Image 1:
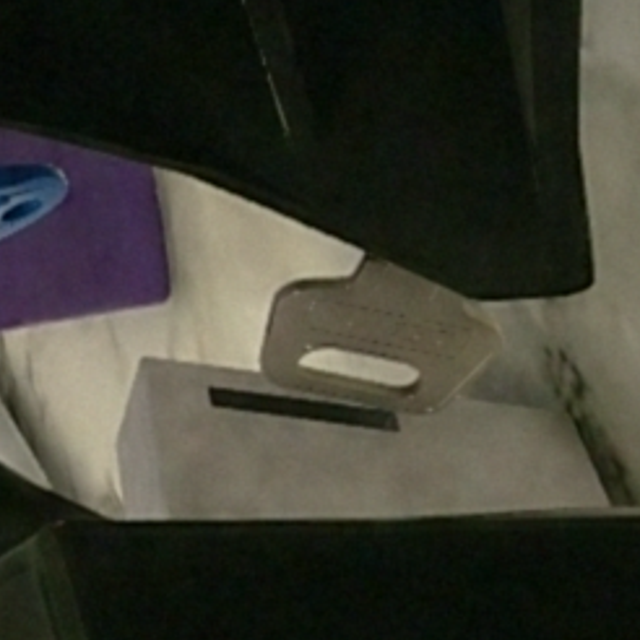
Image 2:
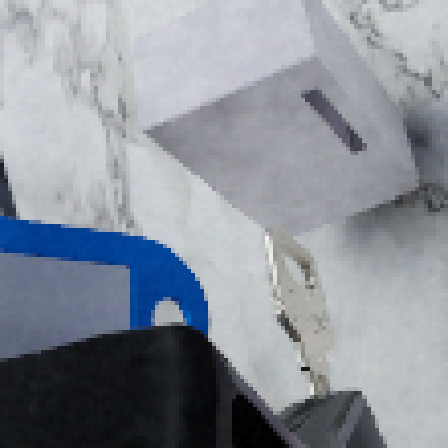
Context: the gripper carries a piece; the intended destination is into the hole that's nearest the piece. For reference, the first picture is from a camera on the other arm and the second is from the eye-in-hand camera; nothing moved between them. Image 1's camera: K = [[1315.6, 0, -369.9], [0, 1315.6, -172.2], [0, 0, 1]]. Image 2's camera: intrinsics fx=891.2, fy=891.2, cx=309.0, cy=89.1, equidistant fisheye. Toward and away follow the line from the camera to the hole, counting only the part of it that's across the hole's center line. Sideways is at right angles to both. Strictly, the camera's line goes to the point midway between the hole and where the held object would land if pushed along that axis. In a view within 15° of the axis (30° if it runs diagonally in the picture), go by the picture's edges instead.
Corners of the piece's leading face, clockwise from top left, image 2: [260, 223], [270, 219], [313, 253], [303, 256]

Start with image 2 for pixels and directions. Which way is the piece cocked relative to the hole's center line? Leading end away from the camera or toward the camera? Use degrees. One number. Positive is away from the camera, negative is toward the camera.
-4

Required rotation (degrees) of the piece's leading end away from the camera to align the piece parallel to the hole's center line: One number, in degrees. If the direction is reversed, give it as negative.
+4
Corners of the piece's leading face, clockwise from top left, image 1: [256, 370], [426, 406], [431, 421], [259, 383]

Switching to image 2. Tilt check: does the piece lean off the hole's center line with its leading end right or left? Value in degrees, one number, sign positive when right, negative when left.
-1
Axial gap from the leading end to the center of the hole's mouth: 22.6 mm
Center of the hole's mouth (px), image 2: [336, 122]
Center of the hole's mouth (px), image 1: [302, 408]
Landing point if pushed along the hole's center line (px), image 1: [299, 492]

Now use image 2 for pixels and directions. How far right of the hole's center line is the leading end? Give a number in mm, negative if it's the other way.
-13.8
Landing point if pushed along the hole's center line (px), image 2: [269, 140]
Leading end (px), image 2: [288, 239]
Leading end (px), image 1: [342, 395]
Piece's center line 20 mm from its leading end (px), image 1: [399, 300]
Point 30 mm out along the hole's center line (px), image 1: [357, 276]

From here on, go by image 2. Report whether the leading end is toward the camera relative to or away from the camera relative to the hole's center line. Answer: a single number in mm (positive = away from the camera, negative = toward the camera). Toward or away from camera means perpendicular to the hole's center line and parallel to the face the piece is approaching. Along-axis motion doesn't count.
+1.1

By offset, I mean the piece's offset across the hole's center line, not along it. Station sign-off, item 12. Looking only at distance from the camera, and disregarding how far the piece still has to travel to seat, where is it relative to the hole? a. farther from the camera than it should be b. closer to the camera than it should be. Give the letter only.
a

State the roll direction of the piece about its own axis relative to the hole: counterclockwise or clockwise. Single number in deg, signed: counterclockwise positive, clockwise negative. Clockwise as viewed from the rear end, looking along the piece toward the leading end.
-3

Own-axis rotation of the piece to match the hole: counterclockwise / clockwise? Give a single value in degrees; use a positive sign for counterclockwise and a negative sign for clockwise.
+3

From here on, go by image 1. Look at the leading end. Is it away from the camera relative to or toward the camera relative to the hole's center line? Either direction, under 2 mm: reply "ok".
Toward
